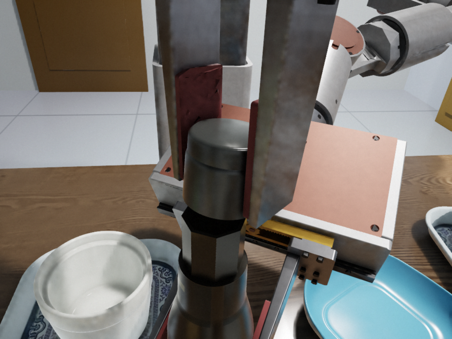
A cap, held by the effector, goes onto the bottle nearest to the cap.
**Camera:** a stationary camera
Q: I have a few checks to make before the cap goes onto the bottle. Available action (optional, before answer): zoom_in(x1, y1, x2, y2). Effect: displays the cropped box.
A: zoom_in(140, 100, 300, 260)
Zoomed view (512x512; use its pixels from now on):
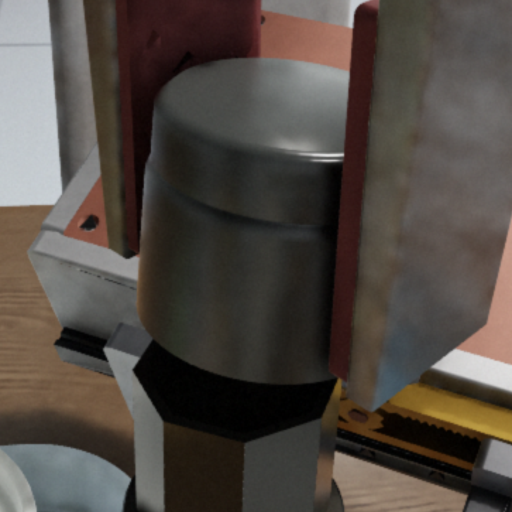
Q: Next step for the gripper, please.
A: Swing the cap's top 4° left and 5° closer to the camera, pivoting on its bottom. Move the cap 3 mm left and 3 mm closer to the camera. Then guide it straight on.
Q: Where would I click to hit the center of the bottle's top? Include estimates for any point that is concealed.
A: [238, 368]
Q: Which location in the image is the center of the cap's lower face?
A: [264, 307]
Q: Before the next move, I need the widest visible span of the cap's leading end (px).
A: 257
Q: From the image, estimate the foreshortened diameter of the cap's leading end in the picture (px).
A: 136
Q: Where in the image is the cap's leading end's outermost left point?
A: [136, 294]
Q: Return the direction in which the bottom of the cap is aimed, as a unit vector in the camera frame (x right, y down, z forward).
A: [-0.11, 0.88, 0.46]
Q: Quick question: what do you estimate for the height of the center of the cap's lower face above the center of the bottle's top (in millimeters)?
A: 7
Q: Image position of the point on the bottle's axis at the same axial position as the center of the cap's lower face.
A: [239, 322]
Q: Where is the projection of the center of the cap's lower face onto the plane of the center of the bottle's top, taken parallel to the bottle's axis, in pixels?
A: [262, 352]
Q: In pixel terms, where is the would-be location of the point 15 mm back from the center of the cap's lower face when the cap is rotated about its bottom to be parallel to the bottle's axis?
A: [269, 202]
